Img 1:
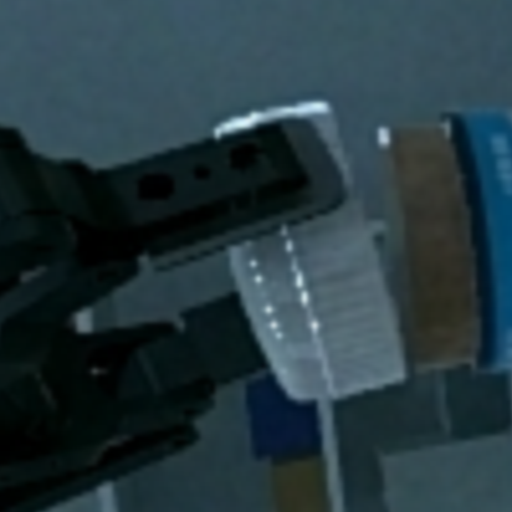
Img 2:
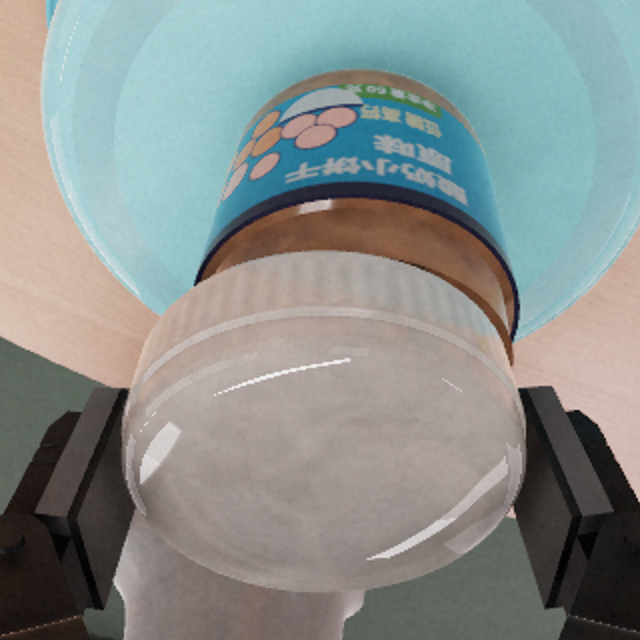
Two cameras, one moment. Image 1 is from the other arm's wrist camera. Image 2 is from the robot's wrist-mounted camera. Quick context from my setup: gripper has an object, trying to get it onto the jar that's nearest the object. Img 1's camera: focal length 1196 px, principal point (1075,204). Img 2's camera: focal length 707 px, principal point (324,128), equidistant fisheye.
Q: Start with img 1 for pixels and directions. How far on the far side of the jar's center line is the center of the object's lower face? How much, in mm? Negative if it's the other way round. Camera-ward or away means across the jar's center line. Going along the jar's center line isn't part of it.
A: -4.5

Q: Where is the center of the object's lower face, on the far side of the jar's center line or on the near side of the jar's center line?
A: near side

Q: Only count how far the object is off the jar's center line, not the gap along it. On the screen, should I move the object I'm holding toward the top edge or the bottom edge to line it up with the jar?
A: bottom

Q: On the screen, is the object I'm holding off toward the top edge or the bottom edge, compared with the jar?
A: top

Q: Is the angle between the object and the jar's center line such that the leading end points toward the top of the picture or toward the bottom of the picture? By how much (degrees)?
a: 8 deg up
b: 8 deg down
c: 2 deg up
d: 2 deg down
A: a
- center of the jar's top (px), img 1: (396,250)
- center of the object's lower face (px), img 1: (366,241)
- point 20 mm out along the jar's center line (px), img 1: (303,260)
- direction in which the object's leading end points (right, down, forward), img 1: [0.81, -0.24, 0.54]
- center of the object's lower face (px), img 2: (323,402)
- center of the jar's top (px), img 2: (353,375)
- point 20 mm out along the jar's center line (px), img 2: (349,461)
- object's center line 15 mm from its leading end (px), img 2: (324,462)
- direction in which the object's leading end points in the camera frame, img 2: [0.00, -0.40, 0.92]
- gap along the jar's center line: 6.5 mm
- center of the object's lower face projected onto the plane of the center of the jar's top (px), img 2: (325,376)
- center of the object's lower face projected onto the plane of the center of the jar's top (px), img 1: (396,238)

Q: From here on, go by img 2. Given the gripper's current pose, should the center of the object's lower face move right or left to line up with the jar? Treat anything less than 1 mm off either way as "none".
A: right

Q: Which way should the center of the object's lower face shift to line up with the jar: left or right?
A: right
